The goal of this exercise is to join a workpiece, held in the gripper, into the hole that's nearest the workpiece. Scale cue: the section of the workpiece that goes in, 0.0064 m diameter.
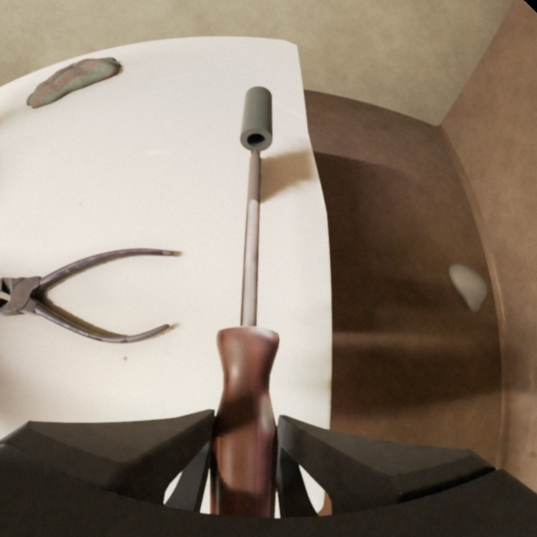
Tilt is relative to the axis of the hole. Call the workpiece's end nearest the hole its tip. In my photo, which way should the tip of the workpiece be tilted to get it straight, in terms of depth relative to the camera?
Toward the camera
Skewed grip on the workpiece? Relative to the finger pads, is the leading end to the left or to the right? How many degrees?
3° left
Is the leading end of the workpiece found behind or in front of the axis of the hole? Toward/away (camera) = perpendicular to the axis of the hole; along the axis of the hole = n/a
behind
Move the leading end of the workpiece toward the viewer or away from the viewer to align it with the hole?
toward
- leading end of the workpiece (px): (255, 150)
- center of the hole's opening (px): (256, 140)
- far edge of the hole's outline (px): (255, 147)
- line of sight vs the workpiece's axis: 40°
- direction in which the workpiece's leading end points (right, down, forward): [0.03, -0.93, 0.36]
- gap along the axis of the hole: 4 mm
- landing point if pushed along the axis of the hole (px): (256, 145)
